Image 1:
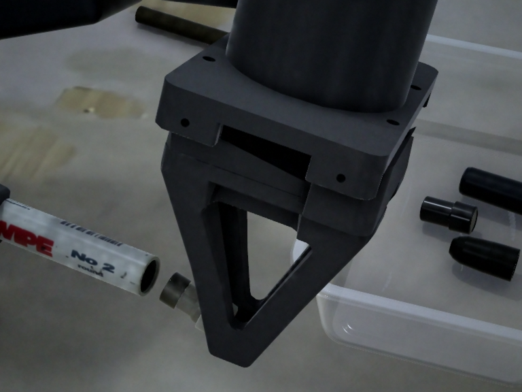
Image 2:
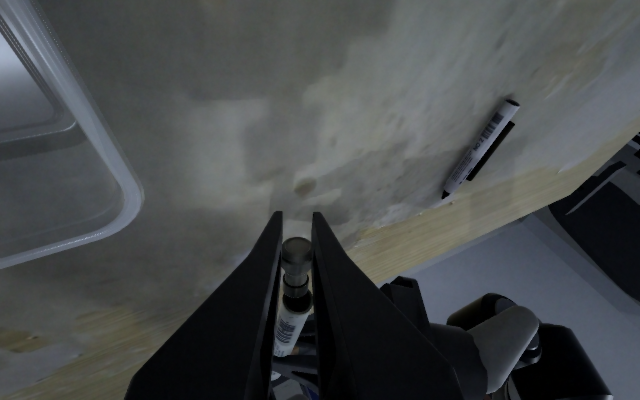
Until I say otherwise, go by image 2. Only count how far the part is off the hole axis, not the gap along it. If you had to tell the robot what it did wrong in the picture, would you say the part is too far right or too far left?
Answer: I'd say it's too far left.

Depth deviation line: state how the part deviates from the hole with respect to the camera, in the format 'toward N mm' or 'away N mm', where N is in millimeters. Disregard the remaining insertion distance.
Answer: away 1 mm

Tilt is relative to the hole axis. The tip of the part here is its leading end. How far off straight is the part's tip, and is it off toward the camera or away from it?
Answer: 13°, toward the camera

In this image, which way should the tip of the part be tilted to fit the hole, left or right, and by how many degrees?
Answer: Left, 11 degrees
